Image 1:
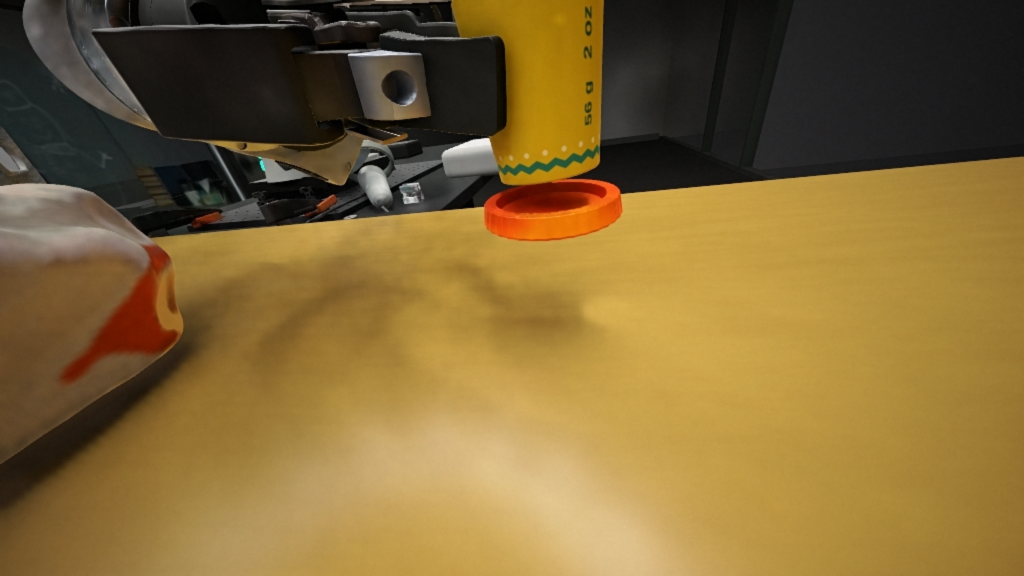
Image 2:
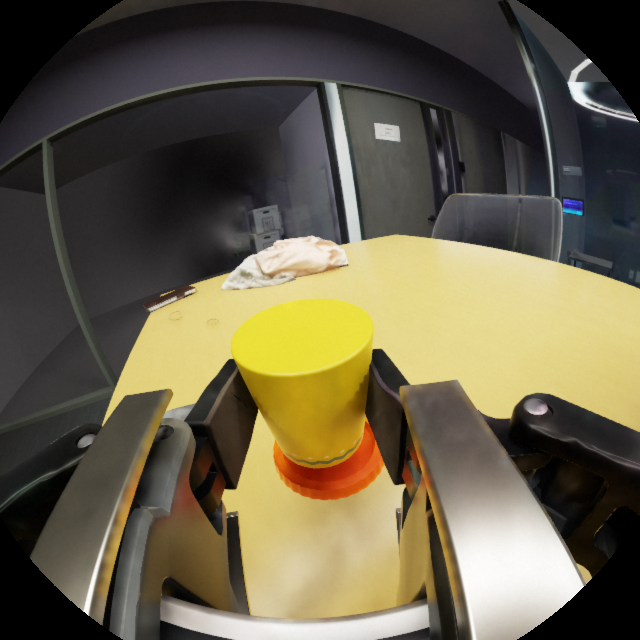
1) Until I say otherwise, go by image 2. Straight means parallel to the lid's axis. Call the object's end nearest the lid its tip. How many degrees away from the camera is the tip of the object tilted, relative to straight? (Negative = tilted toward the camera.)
4°
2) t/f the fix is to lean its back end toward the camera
false
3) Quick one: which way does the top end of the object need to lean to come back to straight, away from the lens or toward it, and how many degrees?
Away from the lens, 4°
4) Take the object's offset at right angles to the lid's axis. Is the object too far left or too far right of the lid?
left
